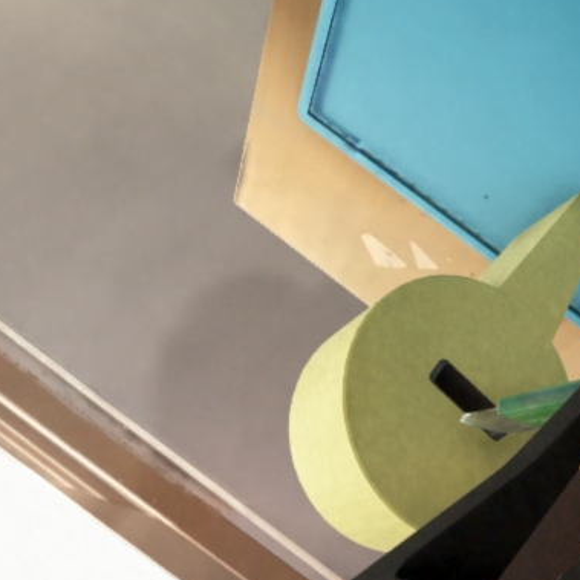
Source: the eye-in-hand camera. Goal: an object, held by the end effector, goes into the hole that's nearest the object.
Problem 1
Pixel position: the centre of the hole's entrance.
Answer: [471, 401]

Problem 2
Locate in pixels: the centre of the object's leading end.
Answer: [476, 426]

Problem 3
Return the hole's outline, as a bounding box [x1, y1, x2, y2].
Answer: [435, 365, 504, 435]

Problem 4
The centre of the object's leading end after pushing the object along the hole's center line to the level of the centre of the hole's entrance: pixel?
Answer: [465, 430]

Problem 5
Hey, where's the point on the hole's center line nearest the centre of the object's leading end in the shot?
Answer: [482, 396]

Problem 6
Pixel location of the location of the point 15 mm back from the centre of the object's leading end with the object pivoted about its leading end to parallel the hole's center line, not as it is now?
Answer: [508, 415]

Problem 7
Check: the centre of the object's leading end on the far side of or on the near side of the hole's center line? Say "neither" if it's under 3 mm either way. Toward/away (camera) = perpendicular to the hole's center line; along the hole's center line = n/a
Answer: Near side

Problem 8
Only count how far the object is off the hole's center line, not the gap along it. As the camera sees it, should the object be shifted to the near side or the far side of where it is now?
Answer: the far side

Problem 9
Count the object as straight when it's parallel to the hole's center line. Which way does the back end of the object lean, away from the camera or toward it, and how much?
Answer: Away from the camera, 7 degrees.

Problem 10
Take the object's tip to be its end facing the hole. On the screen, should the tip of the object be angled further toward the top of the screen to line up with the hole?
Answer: No

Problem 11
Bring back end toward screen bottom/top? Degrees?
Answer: Toward screen top, 5°

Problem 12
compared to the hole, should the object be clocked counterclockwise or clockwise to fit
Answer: clockwise

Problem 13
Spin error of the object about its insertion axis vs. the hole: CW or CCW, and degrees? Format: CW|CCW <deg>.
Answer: CCW 30
